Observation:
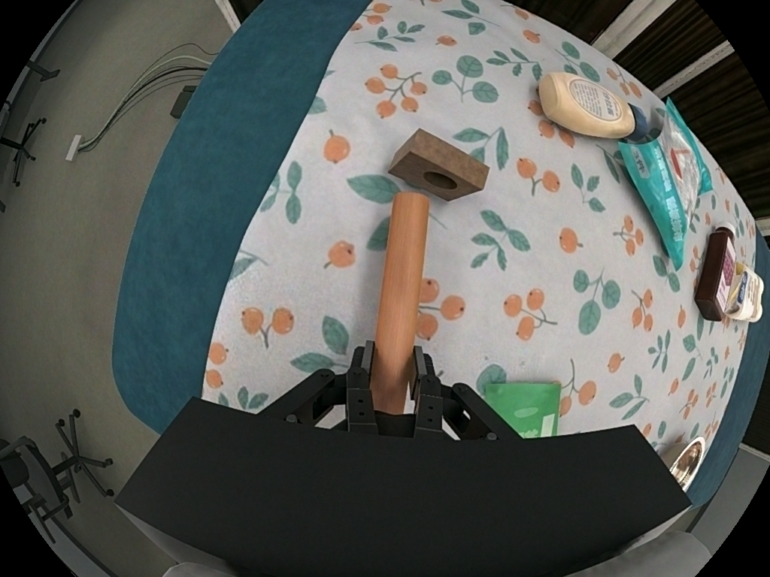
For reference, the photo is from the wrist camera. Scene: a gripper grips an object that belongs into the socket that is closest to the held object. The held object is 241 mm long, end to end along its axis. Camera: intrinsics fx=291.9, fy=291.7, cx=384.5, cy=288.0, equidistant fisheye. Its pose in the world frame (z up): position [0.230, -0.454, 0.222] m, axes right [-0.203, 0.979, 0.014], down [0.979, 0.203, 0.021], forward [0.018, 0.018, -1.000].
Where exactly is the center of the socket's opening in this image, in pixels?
(440, 180)
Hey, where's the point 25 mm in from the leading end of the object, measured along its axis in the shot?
(408, 230)
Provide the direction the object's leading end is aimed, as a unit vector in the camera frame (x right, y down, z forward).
[0.12, -0.99, 0.02]
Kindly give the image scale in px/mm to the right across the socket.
1.3
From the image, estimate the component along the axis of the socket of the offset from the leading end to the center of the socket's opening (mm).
20.8 mm
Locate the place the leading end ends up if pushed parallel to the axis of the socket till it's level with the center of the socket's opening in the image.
(421, 173)
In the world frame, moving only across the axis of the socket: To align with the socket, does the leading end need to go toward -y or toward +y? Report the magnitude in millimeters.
+y, 15.2 mm
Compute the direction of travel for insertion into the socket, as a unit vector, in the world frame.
[-0.99, 0.15, 0.00]
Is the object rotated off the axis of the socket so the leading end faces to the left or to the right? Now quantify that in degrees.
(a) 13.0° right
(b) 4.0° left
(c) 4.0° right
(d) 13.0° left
d
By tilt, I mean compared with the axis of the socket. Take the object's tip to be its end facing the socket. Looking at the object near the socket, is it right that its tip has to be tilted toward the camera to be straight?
Yes
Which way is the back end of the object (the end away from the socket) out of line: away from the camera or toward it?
Toward it
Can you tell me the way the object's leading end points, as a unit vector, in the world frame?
[-1.00, -0.08, -0.04]
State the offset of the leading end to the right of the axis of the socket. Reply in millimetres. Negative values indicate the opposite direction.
-15.3
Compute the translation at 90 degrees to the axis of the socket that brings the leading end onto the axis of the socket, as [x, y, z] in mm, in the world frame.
[2.2, 15.2, -0.9]
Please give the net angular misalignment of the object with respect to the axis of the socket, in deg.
13.1°
